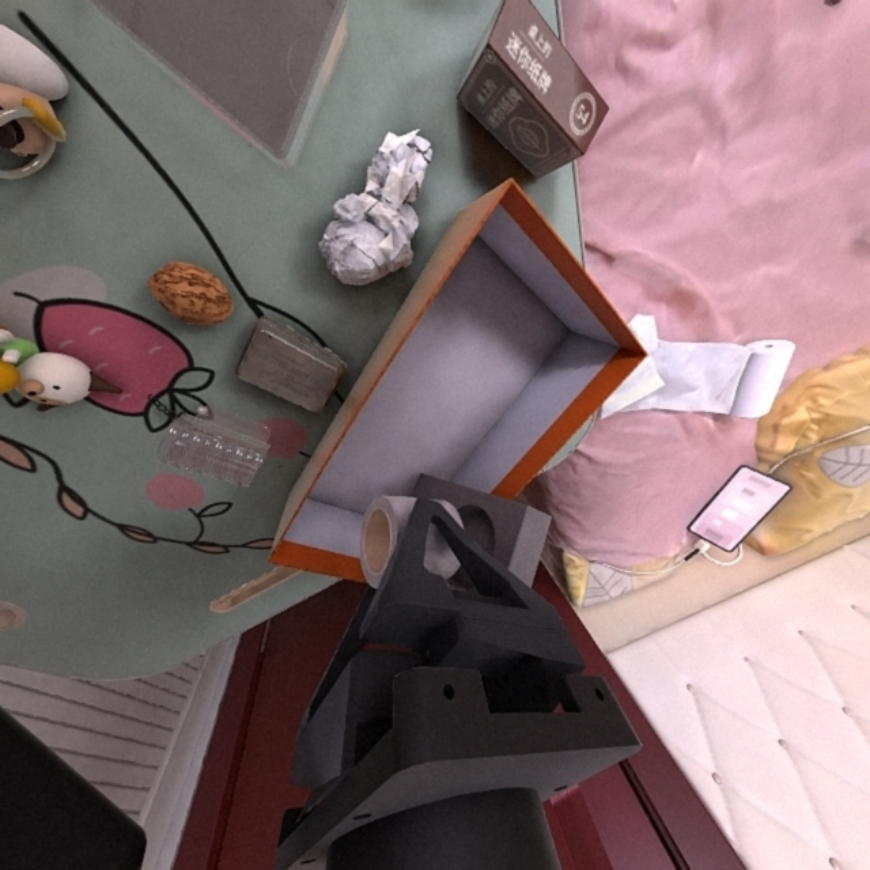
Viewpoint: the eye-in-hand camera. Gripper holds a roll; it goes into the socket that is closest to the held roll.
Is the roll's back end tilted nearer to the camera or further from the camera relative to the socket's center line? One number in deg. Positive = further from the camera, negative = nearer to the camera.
-1.6
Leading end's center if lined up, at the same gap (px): [443, 538]
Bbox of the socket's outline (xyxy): [438, 504, 495, 590]
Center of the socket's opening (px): [463, 544]
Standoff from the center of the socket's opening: 16.8 mm
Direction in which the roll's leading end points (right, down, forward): [0.80, 0.19, 0.56]
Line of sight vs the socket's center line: 48.0°
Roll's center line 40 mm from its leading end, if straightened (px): [384, 520]
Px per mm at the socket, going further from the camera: 1.1
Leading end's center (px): [440, 537]
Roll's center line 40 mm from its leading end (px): [381, 539]
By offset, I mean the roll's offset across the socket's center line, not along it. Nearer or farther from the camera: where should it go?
nearer
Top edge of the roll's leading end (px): [443, 499]
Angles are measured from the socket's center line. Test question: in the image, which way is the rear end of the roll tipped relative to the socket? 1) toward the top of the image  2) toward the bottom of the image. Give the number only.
2
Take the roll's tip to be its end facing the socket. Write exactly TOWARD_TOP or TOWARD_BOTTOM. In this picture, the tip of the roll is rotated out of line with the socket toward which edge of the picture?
TOWARD_TOP
